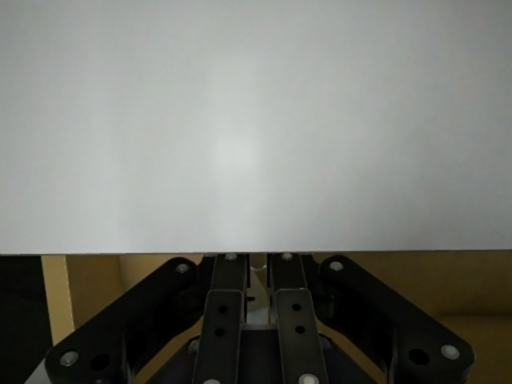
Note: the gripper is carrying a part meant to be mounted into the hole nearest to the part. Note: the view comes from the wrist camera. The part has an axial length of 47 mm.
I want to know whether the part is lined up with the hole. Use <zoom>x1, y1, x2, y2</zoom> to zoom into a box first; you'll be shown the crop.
<zoom>220, 220, 320, 320</zoom>
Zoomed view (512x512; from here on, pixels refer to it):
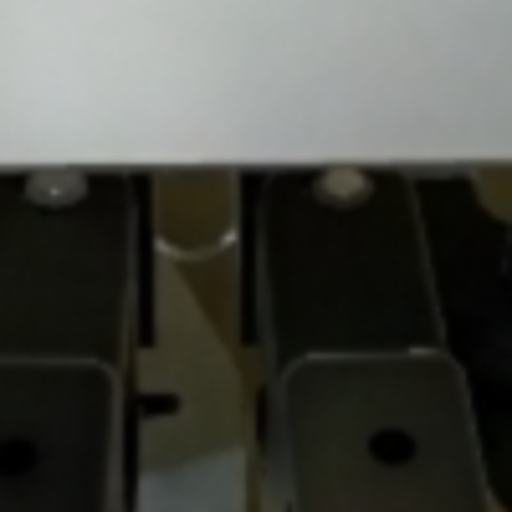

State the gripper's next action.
Tilt the part's back end 8.6° farther from the camera, pivoting on its leading end. Shift the part 9.2 mm left and 11.2 mm farther from the camera. Then push it straight in.
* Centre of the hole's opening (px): x=105, y=406
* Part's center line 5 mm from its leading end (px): x=194, y=218
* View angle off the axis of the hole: 62.4°
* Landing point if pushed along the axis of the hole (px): x=193, y=457
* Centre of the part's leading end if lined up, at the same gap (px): x=104, y=217
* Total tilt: 8.6°
